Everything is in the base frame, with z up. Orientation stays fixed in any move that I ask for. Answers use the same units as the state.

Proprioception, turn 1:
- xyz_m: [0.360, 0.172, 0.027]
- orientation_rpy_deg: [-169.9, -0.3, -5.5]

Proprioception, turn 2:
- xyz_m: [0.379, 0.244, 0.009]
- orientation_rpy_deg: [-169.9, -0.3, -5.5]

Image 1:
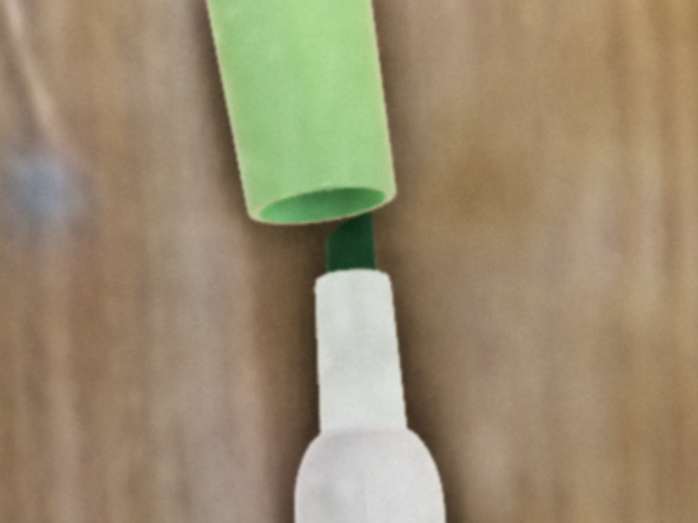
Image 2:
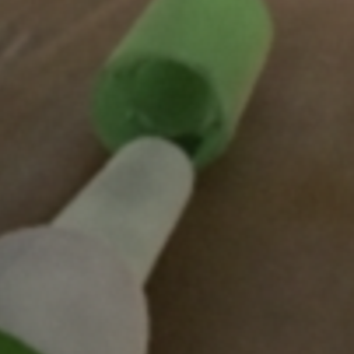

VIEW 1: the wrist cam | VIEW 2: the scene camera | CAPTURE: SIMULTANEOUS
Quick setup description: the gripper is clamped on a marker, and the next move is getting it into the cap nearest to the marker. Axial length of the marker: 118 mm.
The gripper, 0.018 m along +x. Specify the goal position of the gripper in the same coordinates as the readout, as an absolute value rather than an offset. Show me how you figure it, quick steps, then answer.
Now at [0.379, 0.244, 0.009]
Move by [0.018, 0.000, 0.000]
x: 0.379 + 0.018 = 0.397
y: 0.244 + 0.000 = 0.244
z: 0.009 + 0.000 = 0.009
=> [0.397, 0.244, 0.009]

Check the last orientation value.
[-169.9, -0.3, -5.5]
